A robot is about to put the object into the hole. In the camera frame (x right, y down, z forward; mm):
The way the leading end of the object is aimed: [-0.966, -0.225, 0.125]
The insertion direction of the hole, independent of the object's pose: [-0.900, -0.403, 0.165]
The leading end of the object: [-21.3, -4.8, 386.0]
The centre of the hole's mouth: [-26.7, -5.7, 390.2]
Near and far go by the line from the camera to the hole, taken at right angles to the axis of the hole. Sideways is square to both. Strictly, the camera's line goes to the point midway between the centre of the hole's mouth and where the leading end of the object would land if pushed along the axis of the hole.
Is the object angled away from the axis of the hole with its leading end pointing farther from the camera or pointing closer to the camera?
Closer
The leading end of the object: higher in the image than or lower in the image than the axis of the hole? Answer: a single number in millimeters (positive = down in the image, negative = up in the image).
-1
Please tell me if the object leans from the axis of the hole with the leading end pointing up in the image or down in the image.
Down
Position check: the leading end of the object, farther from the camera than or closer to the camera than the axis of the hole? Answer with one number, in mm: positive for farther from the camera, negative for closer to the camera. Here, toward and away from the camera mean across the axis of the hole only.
-3
